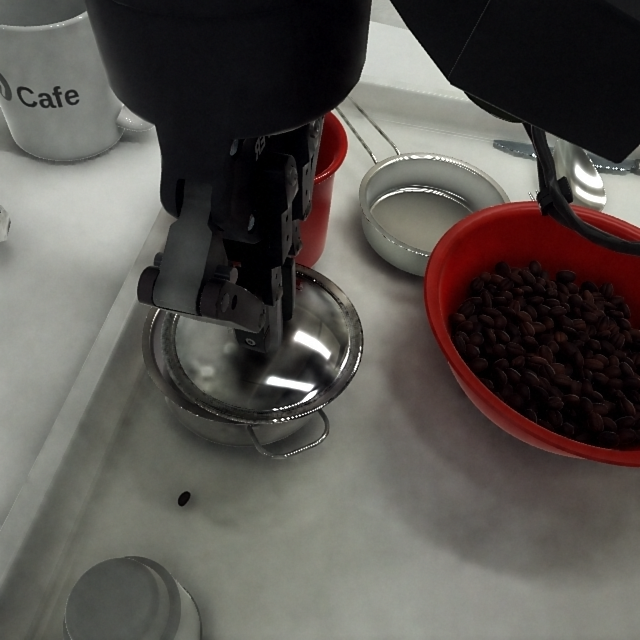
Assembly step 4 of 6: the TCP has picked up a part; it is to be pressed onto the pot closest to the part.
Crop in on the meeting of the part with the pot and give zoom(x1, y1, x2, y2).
zoom(60, 100, 450, 490)
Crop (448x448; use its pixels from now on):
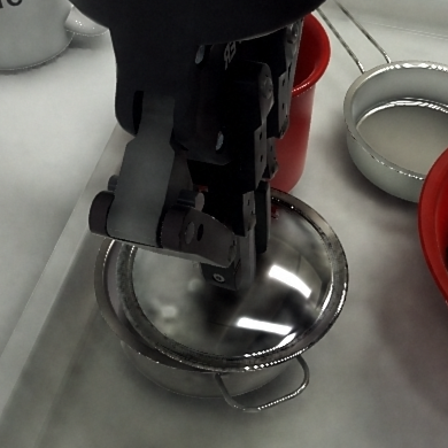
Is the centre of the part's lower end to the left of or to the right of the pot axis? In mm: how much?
9 mm right
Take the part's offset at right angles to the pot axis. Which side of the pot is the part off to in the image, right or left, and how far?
Right, 9 mm
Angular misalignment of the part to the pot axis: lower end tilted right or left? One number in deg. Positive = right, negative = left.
0
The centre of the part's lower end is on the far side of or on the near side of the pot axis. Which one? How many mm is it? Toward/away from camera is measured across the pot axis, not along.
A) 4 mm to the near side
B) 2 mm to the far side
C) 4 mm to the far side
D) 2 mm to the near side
A
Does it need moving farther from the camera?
Yes.
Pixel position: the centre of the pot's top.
(213, 267)
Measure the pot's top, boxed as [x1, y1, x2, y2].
[94, 182, 328, 373]
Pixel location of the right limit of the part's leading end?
(333, 270)
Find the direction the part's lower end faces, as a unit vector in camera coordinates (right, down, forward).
[-0.10, 0.60, 0.80]
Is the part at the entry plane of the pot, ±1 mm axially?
No
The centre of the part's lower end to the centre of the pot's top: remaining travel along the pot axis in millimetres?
4 mm
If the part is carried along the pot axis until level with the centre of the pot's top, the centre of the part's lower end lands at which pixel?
(233, 275)
